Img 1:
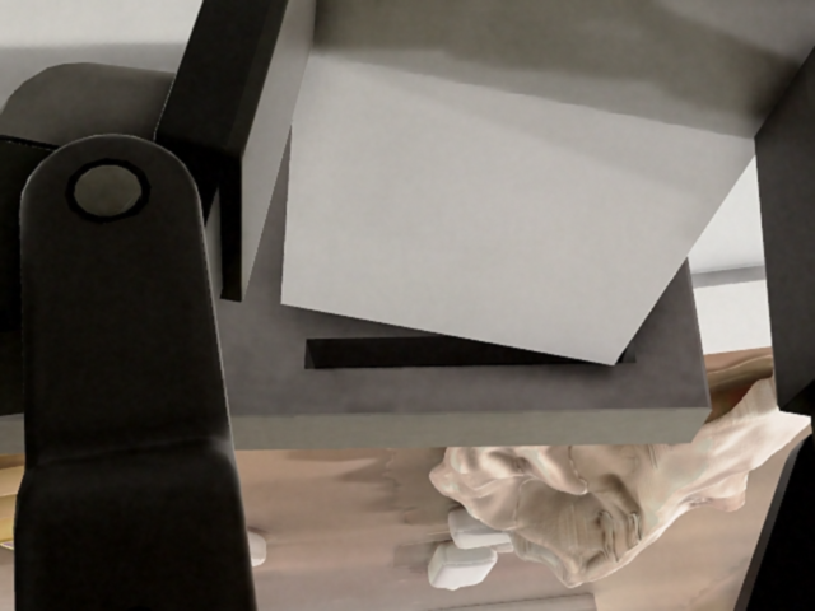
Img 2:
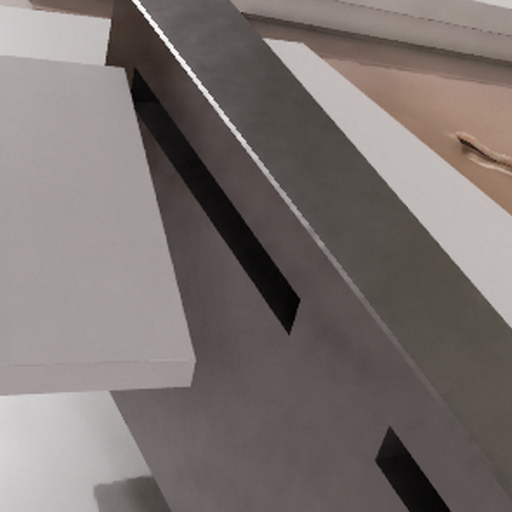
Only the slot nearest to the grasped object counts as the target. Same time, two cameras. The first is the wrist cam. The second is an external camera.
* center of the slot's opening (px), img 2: [205, 189]
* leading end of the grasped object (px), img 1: [450, 322]
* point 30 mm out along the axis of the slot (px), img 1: [471, 259]
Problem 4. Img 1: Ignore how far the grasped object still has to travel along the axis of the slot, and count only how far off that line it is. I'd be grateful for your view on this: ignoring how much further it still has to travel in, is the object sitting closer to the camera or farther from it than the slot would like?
farther
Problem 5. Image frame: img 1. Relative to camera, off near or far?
Far
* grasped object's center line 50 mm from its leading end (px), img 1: [527, 101]
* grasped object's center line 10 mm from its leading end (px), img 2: [67, 208]
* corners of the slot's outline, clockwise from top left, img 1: [305, 338], [632, 332], [636, 362], [304, 369]
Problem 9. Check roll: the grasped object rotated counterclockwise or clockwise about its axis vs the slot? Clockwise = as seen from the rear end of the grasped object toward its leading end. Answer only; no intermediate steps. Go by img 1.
clockwise
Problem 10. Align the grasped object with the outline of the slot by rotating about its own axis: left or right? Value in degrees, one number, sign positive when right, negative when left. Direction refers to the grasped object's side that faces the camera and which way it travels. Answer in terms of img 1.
7.6
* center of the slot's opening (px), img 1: [468, 350]
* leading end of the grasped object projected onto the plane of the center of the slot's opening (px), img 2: [212, 211]
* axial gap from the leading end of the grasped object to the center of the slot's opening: 7.6 mm
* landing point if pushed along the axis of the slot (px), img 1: [450, 343]
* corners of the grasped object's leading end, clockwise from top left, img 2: [124, 67], [195, 358], [190, 386], [121, 96]
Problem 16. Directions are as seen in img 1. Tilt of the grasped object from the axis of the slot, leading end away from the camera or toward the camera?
toward
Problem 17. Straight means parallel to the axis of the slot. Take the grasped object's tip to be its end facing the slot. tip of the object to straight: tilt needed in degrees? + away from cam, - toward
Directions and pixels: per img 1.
+5.0°
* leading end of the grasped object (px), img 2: [154, 211]
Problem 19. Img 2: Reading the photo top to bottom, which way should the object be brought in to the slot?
Toward the top
